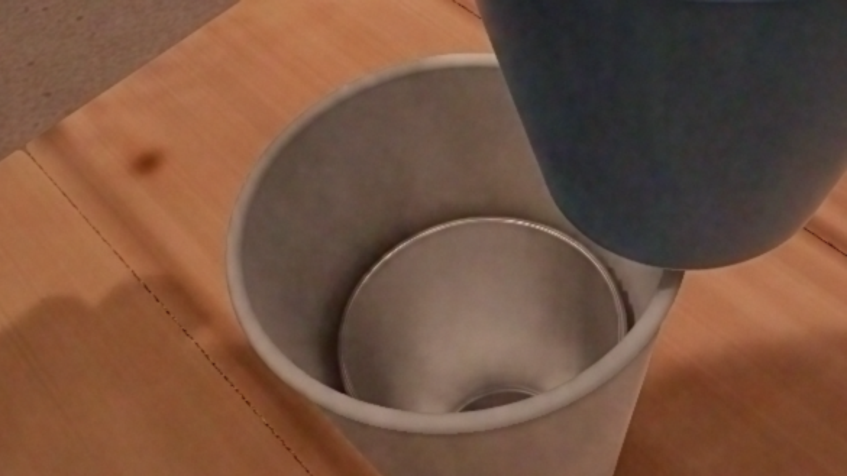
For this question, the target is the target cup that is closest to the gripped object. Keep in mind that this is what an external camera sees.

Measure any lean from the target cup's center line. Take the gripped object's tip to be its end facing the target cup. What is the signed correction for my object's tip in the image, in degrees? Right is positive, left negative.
3.3°

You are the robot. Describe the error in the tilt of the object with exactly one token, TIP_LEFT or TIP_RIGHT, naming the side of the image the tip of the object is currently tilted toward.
TIP_LEFT

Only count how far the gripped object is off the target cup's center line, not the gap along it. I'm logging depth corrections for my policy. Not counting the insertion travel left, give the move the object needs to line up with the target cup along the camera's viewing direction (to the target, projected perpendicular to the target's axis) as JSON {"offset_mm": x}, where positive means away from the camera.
{"offset_mm": -2}

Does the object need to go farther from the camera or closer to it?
Closer to the camera, by 2 mm.

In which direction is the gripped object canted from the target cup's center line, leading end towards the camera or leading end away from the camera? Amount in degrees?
away, 2.4°
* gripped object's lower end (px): (681, 160)
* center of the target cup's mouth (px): (447, 216)
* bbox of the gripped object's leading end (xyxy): [546, 61, 824, 274]
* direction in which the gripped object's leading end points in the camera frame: [0.16, 0.55, 0.82]
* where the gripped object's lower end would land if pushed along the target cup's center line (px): (681, 177)
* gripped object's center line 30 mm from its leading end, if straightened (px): (682, 42)
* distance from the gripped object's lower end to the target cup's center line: 45 mm
